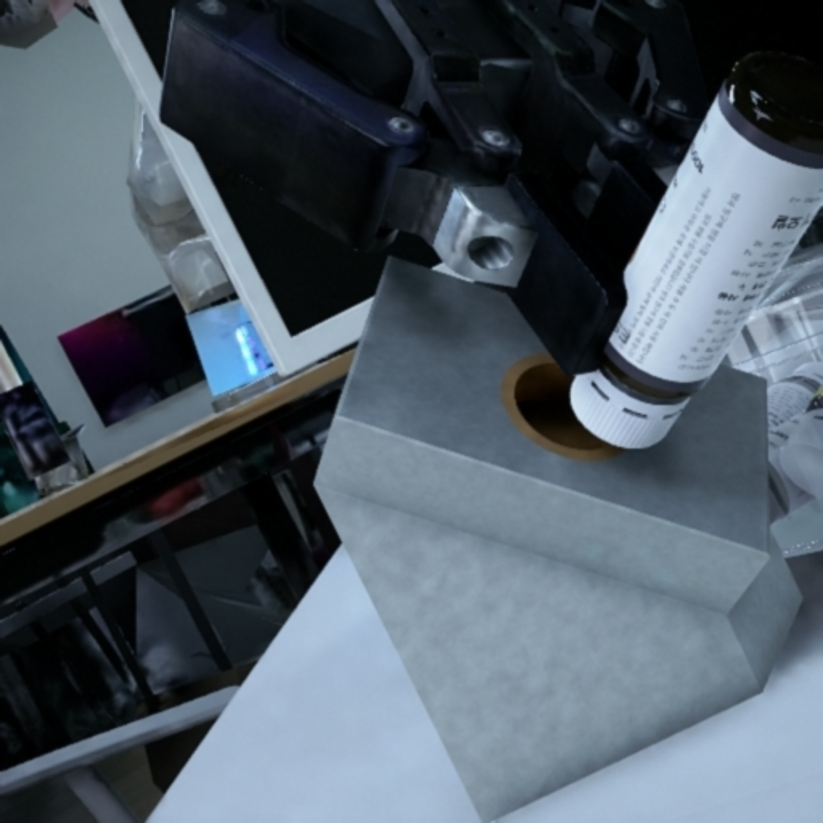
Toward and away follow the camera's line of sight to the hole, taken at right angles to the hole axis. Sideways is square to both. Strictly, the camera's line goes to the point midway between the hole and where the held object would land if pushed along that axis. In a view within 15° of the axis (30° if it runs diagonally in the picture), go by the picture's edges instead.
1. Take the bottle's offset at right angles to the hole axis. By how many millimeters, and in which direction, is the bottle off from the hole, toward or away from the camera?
2.8 mm toward the camera

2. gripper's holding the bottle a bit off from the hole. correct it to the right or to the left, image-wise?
to the left

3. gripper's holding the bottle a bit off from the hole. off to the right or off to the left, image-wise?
to the right

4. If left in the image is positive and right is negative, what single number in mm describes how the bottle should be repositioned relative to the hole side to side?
+9.2 mm
